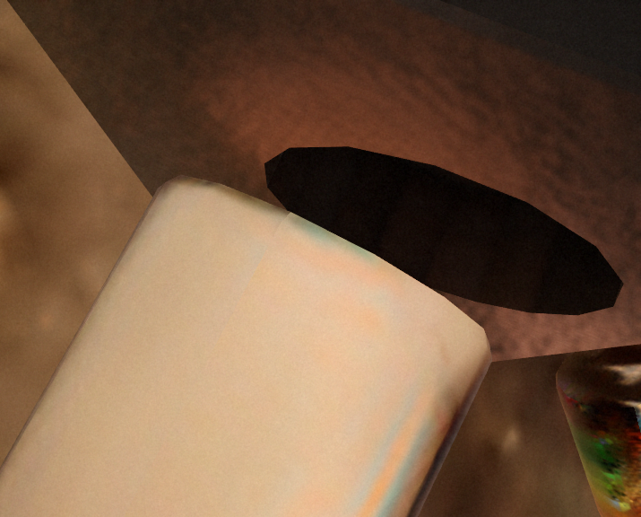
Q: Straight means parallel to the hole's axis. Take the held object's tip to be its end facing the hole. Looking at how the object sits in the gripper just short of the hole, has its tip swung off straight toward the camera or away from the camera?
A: Its tip has swung 3° toward the camera.
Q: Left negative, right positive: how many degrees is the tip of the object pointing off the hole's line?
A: 4°
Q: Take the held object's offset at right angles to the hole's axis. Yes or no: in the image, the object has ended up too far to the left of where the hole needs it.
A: Yes
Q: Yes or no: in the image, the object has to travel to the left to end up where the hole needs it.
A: No
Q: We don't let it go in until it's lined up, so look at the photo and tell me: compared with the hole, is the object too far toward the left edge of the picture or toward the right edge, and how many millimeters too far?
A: Toward the left edge, 10.9 mm
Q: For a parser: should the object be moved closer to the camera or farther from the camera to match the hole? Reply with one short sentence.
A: It should be moved farther from the camera.
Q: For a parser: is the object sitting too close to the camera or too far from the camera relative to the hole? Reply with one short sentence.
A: It is too close to the camera.
